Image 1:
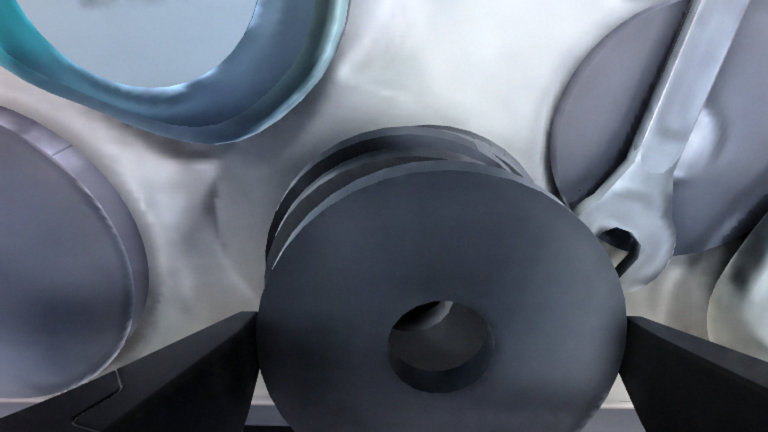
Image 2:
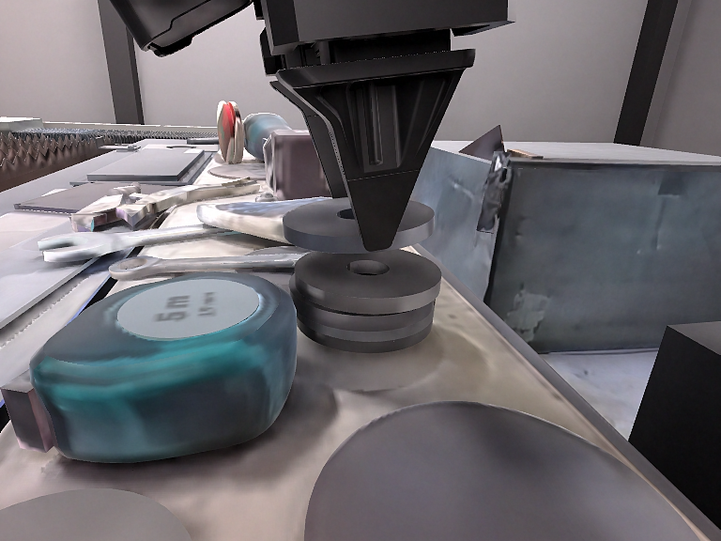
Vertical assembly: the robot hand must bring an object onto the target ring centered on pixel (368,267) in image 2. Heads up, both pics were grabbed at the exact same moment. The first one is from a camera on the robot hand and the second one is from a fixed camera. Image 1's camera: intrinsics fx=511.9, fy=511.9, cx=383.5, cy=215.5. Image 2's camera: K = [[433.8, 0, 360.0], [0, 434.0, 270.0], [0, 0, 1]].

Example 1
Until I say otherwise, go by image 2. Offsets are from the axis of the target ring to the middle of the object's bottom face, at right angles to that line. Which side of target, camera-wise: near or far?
Far.

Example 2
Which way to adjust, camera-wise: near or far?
Near.

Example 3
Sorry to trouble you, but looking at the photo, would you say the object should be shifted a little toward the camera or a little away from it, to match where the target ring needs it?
toward

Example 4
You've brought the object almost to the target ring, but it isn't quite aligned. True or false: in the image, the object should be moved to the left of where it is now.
False

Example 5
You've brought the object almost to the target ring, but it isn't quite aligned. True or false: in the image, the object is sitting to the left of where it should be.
True

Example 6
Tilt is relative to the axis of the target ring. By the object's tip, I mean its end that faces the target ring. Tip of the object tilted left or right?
Right

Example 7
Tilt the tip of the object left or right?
Left
